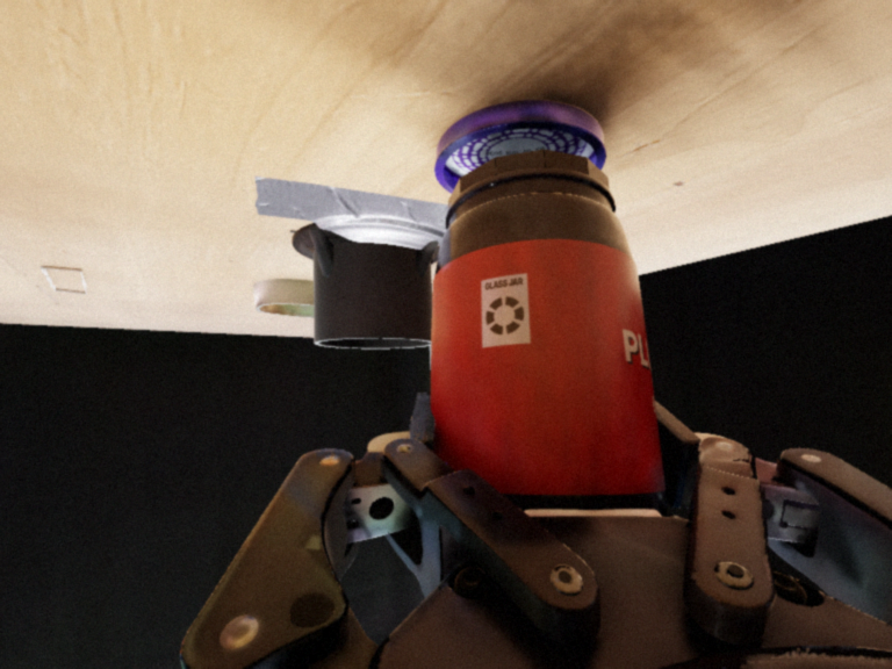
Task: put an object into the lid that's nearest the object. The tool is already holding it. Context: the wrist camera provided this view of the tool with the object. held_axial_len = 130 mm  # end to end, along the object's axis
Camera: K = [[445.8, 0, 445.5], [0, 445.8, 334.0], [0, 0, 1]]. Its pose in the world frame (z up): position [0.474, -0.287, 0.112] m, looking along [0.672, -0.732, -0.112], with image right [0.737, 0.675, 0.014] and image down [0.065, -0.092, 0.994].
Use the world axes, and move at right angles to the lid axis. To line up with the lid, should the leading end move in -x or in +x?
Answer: +x
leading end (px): (526, 199)
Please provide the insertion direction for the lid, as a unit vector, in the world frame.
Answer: [0.00, 0.00, -1.00]
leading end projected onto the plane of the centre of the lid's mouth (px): (524, 163)
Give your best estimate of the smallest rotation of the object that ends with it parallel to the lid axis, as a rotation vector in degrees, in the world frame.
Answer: [6, 7, 0]
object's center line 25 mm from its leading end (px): (529, 259)
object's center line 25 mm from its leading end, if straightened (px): (528, 263)
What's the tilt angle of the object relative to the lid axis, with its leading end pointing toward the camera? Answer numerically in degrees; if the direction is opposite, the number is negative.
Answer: -9
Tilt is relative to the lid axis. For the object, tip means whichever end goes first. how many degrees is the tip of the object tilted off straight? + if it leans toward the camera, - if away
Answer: -9°
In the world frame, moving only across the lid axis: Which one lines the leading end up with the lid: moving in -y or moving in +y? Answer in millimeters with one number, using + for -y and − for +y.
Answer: 5.5
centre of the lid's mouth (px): (517, 171)
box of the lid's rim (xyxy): [443, 129, 596, 201]
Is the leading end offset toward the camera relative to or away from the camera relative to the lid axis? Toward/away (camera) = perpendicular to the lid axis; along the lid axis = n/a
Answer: toward
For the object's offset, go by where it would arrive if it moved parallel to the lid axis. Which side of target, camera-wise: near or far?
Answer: Near.
